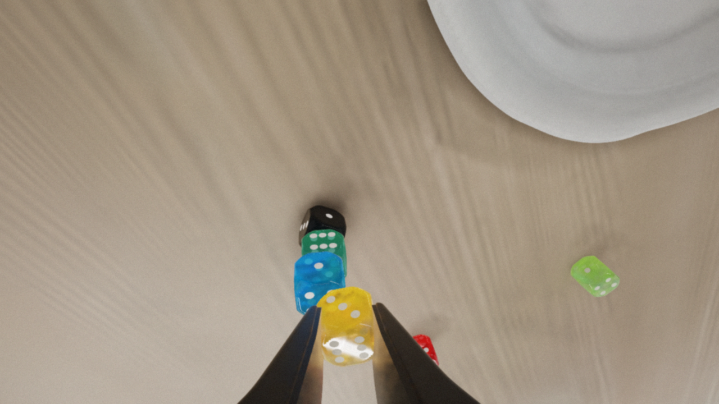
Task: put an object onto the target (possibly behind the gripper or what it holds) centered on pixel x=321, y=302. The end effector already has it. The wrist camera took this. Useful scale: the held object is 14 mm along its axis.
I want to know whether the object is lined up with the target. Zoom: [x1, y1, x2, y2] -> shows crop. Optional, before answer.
[270, 230, 430, 390]
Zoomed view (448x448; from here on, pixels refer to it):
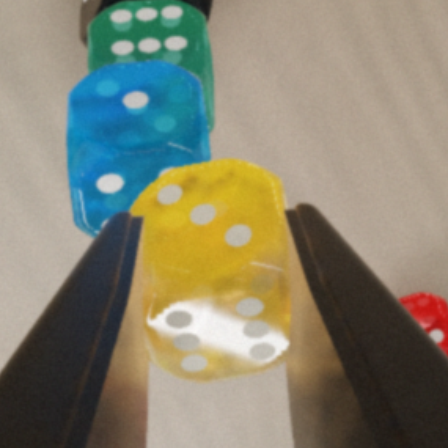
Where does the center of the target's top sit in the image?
(143, 202)
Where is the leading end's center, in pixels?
(216, 208)
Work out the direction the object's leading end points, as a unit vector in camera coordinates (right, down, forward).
[-0.06, -0.50, 0.86]
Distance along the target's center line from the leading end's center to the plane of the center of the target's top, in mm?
2 mm
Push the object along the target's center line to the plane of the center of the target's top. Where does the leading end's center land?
(213, 191)
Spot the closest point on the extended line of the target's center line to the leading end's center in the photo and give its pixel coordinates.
(144, 219)
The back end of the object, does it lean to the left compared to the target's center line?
yes
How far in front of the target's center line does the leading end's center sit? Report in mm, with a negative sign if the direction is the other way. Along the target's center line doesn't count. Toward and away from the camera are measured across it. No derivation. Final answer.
0
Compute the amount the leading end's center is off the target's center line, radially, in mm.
7 mm
